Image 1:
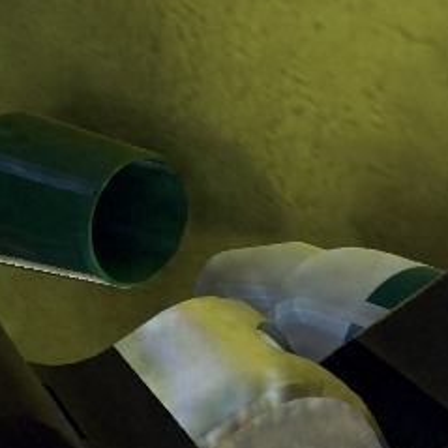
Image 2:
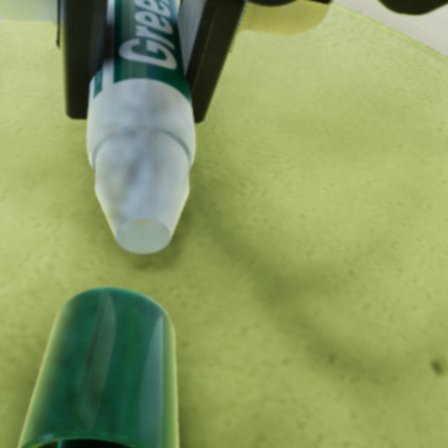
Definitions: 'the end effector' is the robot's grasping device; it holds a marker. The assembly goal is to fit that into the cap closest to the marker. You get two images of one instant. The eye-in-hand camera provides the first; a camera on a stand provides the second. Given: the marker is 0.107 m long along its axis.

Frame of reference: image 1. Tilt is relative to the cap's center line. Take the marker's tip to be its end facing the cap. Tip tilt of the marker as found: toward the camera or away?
As found, the tip is tilted 9° away from the camera.
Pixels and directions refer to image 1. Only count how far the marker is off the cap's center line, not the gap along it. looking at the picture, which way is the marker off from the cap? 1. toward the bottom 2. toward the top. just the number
1
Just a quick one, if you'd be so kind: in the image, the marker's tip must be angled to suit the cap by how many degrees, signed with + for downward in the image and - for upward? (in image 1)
+3°
